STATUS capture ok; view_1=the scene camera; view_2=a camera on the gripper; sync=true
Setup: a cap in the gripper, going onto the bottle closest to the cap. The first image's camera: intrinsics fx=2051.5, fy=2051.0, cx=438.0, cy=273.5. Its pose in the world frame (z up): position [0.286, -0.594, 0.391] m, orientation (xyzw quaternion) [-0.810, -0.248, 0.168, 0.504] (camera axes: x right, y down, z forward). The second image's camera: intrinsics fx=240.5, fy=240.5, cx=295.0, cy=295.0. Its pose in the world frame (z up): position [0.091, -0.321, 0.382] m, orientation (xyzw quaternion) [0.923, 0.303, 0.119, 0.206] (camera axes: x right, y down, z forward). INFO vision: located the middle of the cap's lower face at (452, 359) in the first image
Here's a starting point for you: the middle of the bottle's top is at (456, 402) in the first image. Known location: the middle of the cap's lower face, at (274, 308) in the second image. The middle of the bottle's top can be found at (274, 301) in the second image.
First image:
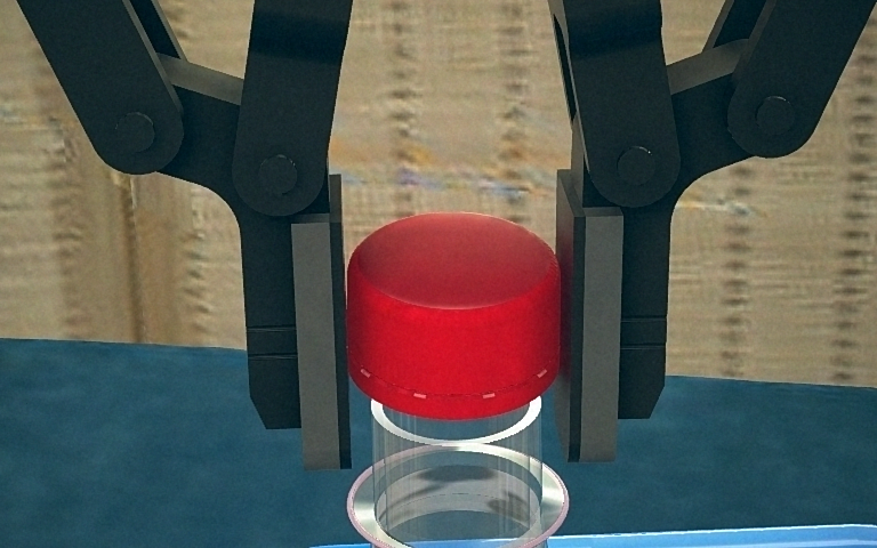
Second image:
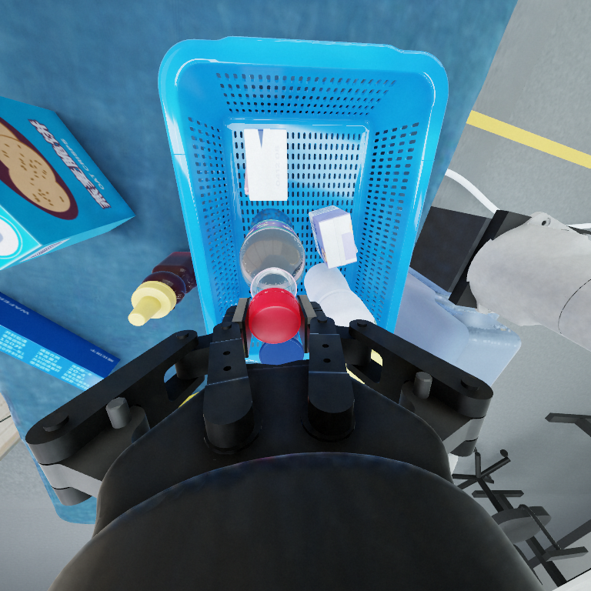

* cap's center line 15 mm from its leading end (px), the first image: (453, 270)
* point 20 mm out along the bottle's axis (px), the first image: (453, 279)
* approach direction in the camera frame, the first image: [0.02, 0.90, 0.44]
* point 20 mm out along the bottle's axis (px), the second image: (275, 317)
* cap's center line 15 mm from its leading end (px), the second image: (275, 323)
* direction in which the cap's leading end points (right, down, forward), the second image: [-0.12, -0.53, 0.84]
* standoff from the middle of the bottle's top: 8 mm
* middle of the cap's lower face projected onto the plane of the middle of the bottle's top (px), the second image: (273, 302)
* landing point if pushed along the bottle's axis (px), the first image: (453, 406)
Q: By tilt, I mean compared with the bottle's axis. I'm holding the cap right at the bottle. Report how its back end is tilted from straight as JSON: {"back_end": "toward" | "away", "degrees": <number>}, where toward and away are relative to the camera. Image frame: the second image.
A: {"back_end": "away", "degrees": 5}
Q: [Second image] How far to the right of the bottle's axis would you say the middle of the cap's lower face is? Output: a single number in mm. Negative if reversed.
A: 0
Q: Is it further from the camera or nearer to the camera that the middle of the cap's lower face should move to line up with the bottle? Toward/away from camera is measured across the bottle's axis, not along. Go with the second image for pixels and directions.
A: nearer
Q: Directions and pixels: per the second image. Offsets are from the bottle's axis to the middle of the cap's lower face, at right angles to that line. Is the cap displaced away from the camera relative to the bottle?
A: Yes
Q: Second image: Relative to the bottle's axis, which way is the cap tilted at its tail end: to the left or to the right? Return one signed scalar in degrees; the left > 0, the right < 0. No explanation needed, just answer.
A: -1
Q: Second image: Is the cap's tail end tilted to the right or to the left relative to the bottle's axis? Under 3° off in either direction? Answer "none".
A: none
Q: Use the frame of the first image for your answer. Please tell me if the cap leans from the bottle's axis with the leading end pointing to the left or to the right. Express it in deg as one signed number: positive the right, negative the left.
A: -2
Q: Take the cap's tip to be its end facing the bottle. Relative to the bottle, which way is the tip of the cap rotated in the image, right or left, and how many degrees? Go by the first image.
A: Left, 2 degrees
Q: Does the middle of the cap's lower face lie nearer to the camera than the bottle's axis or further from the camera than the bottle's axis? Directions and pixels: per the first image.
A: nearer
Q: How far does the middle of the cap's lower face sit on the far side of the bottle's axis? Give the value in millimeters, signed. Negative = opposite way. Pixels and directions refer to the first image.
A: -1
